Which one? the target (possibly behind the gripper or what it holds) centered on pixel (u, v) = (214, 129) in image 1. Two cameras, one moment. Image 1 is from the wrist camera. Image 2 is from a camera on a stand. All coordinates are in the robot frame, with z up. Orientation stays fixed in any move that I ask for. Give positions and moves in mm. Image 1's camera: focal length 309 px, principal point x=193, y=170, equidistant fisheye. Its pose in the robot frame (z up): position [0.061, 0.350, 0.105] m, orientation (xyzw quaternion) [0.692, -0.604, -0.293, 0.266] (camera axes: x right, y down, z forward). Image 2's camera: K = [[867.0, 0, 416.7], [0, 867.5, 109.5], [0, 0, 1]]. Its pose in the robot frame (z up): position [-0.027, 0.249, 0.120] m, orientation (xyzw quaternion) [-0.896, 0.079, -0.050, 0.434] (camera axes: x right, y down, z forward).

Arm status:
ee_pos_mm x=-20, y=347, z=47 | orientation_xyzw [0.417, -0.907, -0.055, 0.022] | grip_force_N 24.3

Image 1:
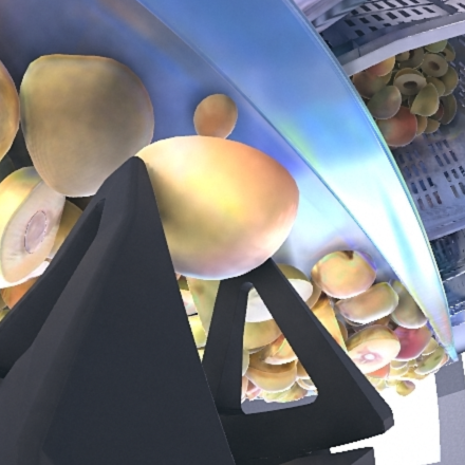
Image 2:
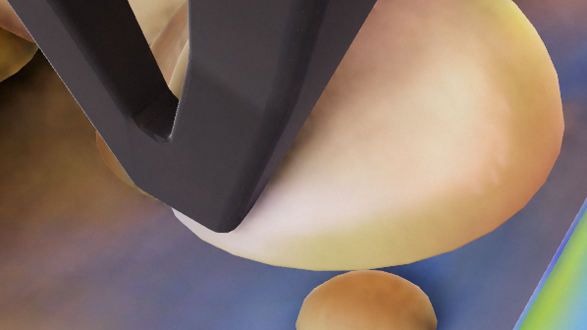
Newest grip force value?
24.3 N
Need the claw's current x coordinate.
-20 mm
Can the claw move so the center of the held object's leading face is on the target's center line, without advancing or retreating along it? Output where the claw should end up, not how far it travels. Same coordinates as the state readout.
x=-20, y=347, z=47
